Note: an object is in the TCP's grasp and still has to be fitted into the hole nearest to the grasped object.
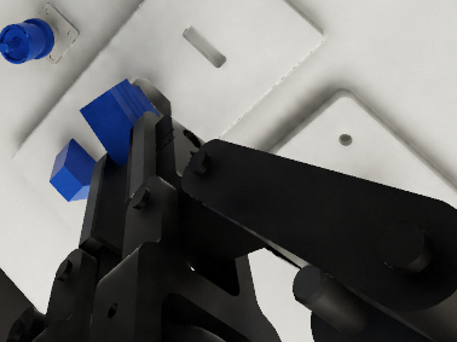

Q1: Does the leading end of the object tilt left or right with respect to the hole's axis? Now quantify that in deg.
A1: 0 degrees
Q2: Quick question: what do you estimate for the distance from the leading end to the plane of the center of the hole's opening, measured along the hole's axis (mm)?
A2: 3 mm
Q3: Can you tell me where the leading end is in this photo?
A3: (140, 106)
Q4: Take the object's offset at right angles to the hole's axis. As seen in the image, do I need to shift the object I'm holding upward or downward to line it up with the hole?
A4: upward
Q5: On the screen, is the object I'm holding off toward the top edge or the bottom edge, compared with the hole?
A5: bottom
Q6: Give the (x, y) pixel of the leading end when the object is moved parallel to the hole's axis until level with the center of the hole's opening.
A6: (142, 104)
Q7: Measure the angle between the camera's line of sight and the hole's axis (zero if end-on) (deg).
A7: 23 degrees
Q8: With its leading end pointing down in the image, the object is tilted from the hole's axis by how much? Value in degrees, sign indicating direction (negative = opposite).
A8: 0
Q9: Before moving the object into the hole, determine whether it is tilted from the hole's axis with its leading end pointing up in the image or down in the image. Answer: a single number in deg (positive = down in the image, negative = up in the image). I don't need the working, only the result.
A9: 0
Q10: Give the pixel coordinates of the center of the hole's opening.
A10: (149, 100)
